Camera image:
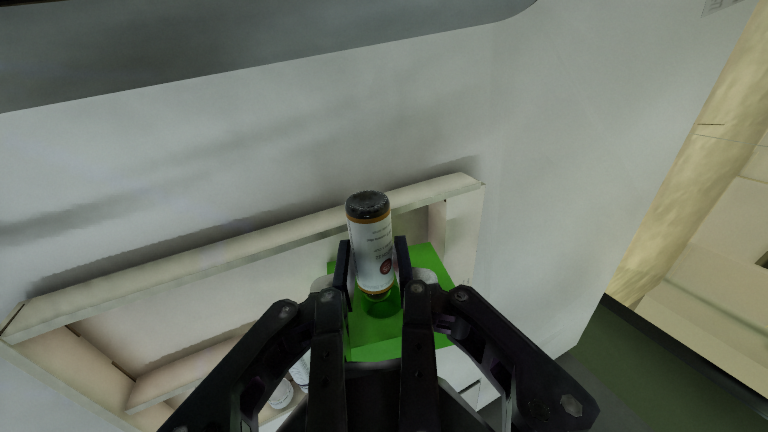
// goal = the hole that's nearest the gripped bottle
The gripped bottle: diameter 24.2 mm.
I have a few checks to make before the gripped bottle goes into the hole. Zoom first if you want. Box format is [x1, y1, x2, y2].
[270, 170, 460, 360]
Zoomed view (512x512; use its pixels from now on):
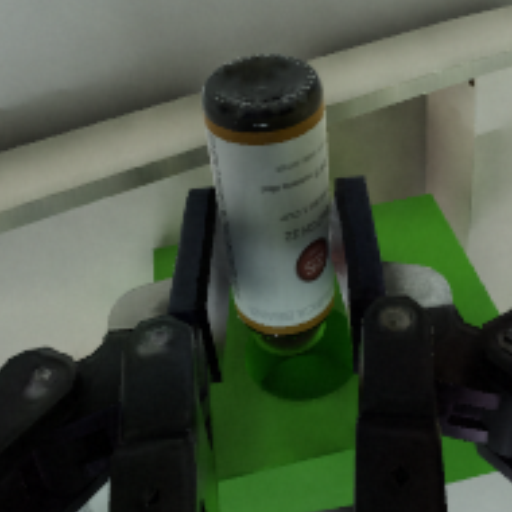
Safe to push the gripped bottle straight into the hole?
Not yet. Move the gripped bottle 2.7 mm right and 4.4 mm toward the camera. Then push it straight in.
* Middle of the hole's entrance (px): [302, 348]
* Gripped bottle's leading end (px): [288, 324]
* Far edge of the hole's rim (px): [296, 304]
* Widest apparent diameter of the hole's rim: 118 px
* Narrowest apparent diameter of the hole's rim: 96 px
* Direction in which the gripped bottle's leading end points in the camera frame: [0.06, 0.83, 0.55]
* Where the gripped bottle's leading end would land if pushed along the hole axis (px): [290, 336]
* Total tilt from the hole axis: 1°
